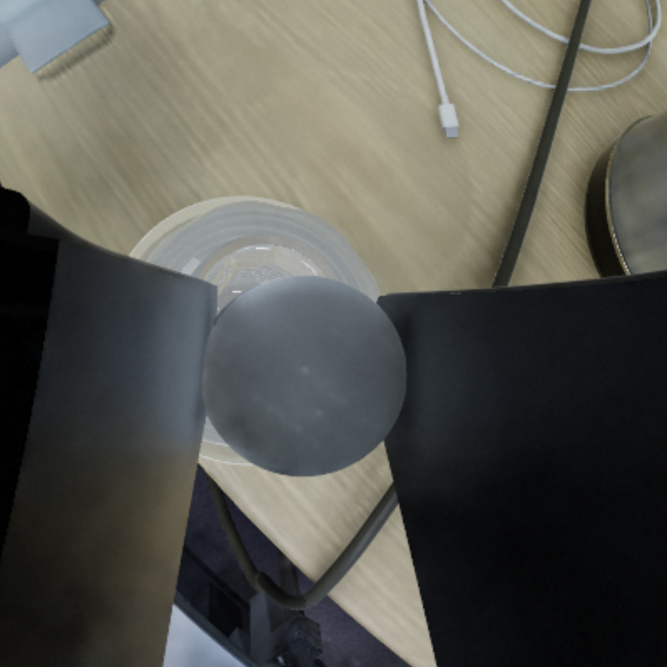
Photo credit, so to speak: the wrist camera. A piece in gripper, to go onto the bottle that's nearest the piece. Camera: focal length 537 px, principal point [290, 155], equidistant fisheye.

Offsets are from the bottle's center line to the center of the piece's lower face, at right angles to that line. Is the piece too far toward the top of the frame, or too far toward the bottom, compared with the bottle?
Too far toward the bottom
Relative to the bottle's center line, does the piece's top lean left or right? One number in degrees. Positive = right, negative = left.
0
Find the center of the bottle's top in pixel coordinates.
[269, 309]
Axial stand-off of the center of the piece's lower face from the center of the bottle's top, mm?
Unclear when looking along the axis: roughly 4 to 15 mm. A look from the side would help.
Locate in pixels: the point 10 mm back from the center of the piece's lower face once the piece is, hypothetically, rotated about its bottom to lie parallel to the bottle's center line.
[305, 375]
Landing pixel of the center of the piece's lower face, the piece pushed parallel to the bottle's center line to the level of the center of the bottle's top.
[291, 372]
